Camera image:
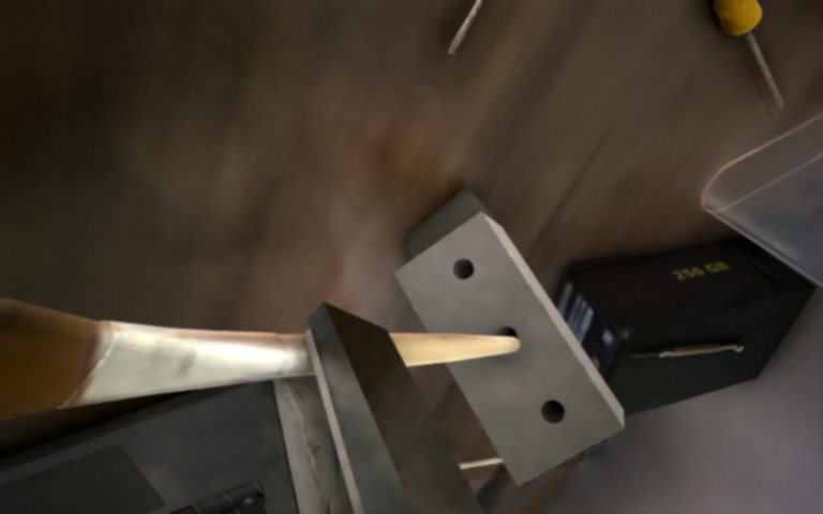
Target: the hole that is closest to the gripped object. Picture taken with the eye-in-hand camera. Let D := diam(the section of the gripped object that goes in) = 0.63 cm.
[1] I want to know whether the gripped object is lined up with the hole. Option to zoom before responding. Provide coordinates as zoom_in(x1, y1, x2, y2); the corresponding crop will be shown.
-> zoom_in(450, 300, 560, 410)
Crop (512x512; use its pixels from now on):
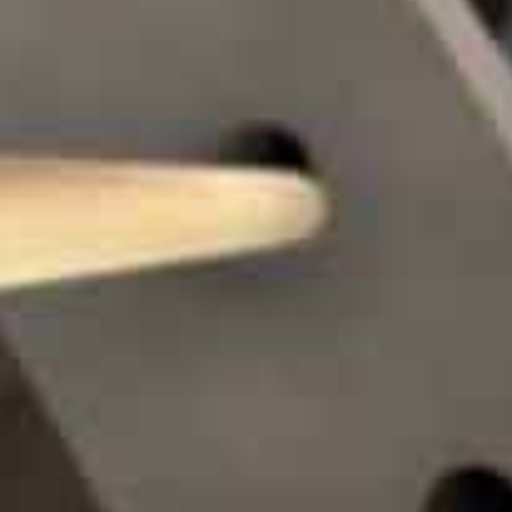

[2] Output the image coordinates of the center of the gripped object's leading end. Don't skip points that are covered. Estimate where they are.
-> (298, 207)

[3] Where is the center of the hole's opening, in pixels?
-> (260, 174)

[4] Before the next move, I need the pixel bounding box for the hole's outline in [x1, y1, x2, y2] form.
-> [210, 123, 311, 225]

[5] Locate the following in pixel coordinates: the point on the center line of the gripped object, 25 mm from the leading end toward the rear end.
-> (189, 212)

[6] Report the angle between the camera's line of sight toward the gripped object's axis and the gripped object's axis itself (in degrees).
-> 18

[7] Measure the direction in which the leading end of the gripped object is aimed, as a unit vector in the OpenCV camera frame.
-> [0.47, 0.12, 0.87]

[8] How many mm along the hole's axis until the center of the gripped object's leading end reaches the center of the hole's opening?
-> Can't tell exactly from nearly end-on: probably 3 to 25 mm. A side view would settle it.

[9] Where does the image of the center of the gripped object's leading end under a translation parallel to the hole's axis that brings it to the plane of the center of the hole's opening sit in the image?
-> (313, 203)

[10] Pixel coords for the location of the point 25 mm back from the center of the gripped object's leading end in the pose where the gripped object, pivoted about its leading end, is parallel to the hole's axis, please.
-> (234, 224)

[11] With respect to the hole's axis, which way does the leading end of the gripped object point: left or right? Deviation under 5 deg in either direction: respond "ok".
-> right

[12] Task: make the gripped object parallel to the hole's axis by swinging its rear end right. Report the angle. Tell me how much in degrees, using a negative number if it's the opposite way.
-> 8

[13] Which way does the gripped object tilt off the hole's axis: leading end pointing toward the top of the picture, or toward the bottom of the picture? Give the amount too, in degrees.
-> 2 deg down

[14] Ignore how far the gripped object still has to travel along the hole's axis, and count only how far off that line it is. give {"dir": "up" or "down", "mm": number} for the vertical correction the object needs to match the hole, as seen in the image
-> {"dir": "up", "mm": 2}

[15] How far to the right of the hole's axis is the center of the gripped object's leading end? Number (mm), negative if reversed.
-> 4

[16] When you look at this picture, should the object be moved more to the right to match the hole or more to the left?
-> left
